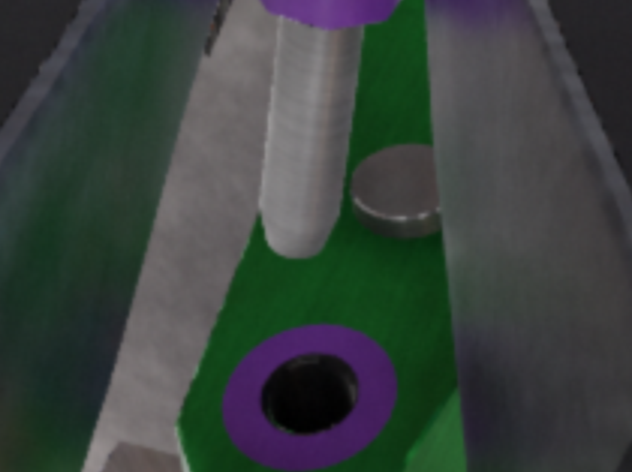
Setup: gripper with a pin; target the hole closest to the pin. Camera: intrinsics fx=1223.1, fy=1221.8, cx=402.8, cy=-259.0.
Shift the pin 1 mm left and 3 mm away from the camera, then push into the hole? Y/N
No. That move goes the wrong way. Tilt the pin's back end 12° left and 3° away from the camera, pivoting on its leading end. Move the pin 1 mm left and 3 mm towards the camera. Then push it straight in.
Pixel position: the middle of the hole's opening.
[310, 393]
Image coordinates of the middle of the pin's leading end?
[296, 239]
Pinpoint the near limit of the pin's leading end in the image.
[299, 263]
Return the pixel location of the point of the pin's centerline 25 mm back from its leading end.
[321, 25]
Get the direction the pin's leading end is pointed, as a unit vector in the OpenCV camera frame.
[-0.13, 0.94, 0.32]
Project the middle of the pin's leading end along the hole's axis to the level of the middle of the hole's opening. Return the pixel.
[315, 371]
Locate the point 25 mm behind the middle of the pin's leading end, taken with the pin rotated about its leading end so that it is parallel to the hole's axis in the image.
[263, 23]
